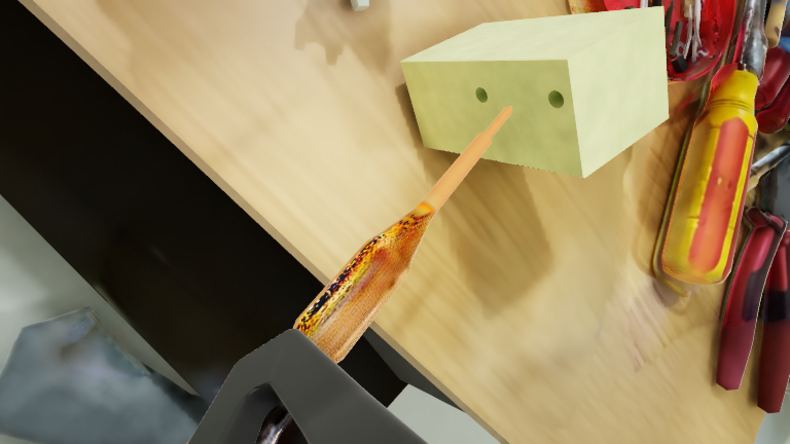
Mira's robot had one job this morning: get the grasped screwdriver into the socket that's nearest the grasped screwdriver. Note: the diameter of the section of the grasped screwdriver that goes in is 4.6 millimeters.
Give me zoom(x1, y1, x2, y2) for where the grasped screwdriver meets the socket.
zoom(420, 40, 610, 230)
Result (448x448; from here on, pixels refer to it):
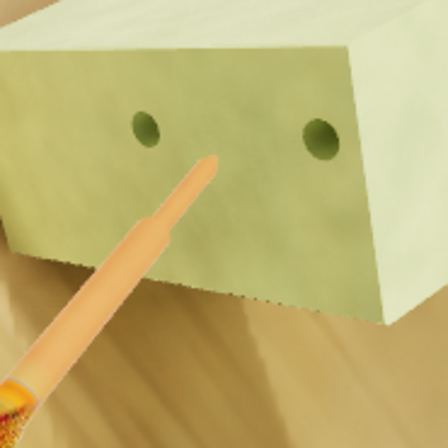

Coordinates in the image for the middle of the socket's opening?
[321, 140]

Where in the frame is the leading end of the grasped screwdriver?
[215, 157]

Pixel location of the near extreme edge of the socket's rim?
[336, 131]

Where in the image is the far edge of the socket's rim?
[306, 148]

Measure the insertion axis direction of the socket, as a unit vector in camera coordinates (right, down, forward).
[0.77, -0.48, 0.42]

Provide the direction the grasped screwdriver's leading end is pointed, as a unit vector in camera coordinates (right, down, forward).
[0.58, -0.68, 0.45]

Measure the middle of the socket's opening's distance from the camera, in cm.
16.0 cm

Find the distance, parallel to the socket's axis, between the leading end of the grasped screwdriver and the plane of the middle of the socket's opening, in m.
0.0114 m

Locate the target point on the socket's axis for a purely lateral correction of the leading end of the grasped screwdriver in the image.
[258, 177]

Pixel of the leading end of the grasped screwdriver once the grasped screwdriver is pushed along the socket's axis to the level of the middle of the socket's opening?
[277, 122]

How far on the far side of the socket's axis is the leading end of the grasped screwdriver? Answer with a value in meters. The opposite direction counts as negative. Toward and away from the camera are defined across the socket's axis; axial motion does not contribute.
0.0048

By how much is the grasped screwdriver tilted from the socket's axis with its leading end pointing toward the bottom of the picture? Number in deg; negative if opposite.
-15

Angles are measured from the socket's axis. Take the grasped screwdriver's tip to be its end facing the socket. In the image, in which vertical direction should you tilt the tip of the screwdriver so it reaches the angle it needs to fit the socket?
Down

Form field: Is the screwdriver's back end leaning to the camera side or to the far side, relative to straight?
The back end leans 4° to the camera side.
